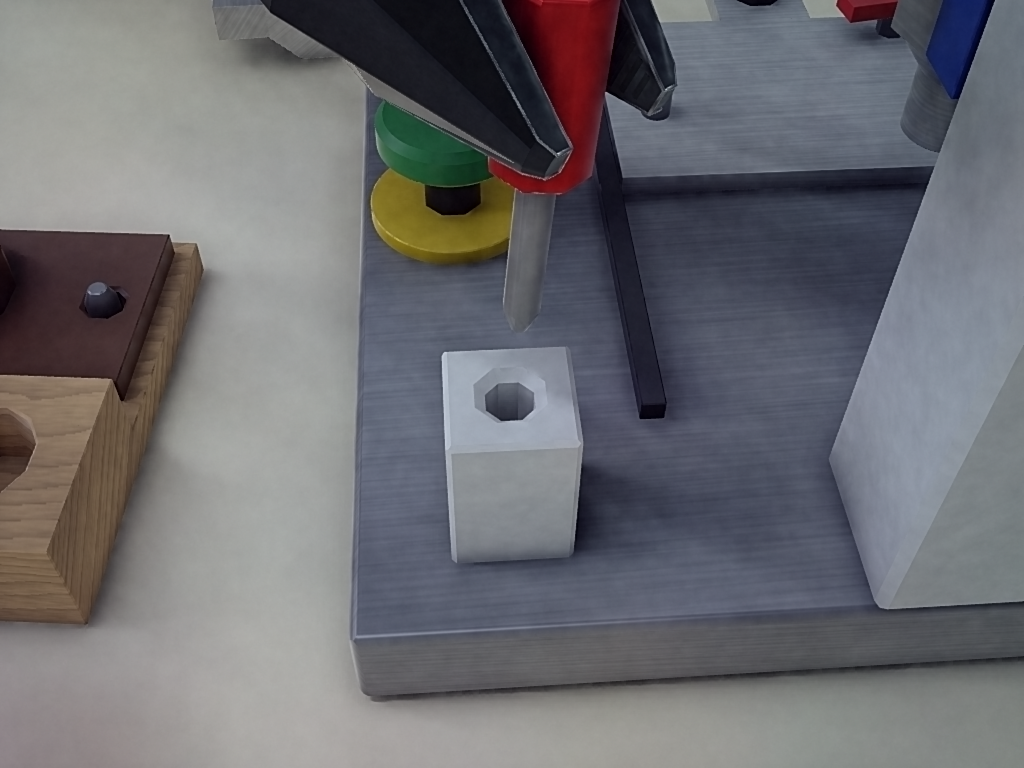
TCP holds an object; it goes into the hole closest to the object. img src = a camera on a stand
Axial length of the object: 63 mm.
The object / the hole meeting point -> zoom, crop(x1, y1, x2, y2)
crop(370, 130, 670, 430)
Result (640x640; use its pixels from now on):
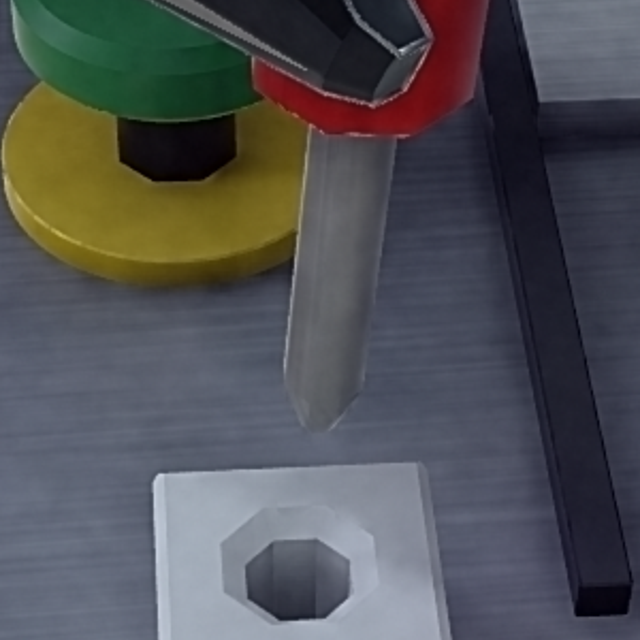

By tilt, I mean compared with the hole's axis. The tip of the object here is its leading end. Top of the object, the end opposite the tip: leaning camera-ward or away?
Away

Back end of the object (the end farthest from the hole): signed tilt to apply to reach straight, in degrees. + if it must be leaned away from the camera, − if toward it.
-2°

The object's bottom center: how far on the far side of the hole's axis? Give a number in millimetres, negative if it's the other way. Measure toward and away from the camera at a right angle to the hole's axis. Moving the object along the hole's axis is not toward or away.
1

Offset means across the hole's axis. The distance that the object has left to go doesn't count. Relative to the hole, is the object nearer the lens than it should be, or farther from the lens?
Farther

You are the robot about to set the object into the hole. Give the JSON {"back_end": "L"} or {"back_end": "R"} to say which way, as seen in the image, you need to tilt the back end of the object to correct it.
{"back_end": "L"}

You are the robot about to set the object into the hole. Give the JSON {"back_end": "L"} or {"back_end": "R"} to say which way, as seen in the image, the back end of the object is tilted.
{"back_end": "R"}

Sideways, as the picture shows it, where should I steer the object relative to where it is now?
Further left

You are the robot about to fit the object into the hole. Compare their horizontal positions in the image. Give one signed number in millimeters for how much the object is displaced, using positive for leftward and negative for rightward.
-1 mm
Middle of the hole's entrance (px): (299, 563)
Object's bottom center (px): (317, 423)
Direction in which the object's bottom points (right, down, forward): [-0.08, 0.69, 0.72]
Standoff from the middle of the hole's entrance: 16 mm
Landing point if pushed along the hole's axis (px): (315, 556)
